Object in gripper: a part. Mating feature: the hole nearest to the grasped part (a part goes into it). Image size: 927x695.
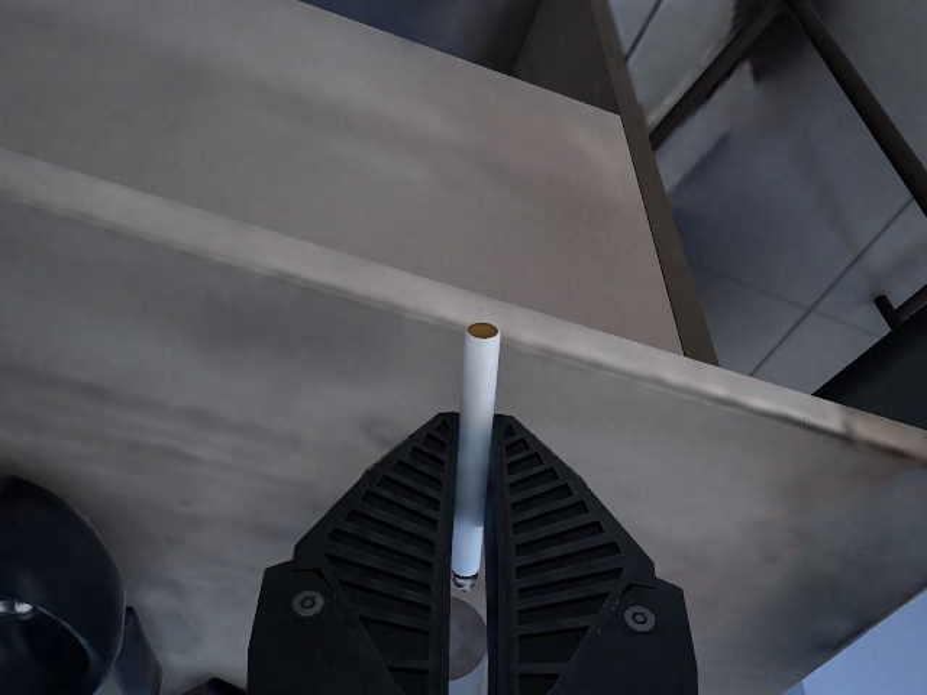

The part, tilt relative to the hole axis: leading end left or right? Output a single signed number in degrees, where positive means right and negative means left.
1
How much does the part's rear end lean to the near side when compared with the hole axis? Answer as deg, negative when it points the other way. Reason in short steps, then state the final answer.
Leading end at (463, 586)
50 mm back along its center line: (476, 415)
If it were straight, that would be at (479, 441)
The difference has a component of 27.3 px to the far side
At about 3.81 px/mm, that's 27.3 / 3.81 = 7.2 mm
Its rear end leans asin(7.2 / 50) = 8° that way, so its leading end points to the near side
Answer: -8
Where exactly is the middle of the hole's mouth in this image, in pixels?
(442, 636)
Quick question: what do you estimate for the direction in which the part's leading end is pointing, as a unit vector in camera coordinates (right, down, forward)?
[-0.05, 0.83, 0.55]
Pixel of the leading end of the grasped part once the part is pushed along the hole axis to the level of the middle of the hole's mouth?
(458, 637)
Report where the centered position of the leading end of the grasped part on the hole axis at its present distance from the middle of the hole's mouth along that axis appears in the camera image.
(446, 585)
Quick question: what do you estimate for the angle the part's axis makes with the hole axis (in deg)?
8°
